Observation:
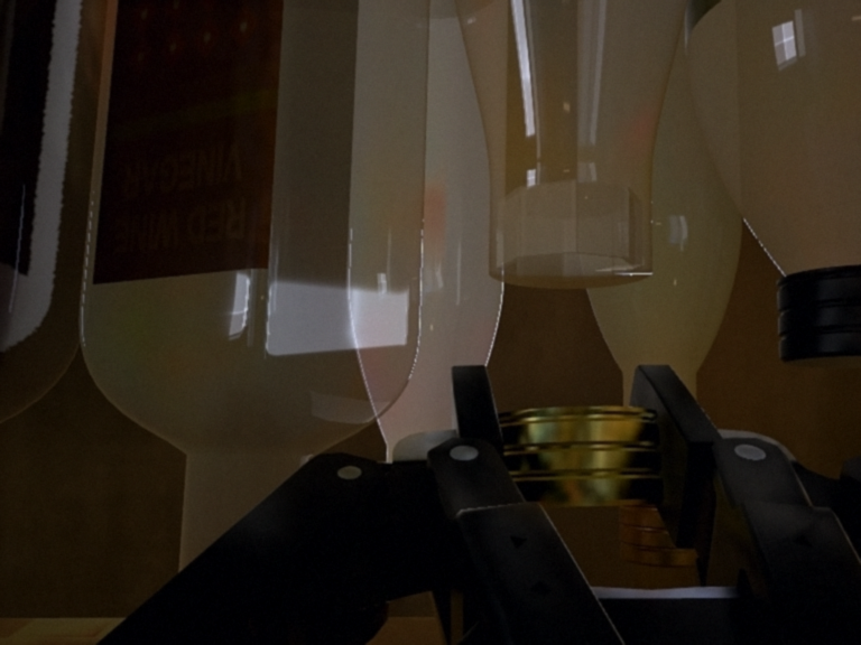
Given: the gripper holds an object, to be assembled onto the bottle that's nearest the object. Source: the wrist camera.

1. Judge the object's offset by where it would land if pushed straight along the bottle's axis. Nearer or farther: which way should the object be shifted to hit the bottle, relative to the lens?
Nearer

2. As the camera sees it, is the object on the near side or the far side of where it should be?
the far side

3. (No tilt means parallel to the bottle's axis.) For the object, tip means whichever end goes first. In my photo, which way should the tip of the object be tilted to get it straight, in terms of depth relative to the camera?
Toward the camera

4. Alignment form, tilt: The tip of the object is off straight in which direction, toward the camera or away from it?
The tip is off straight by 4° away from the camera.

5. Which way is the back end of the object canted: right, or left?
It's canted right.

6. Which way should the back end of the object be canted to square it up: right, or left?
It should be canted left.

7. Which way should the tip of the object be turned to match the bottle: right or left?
Right
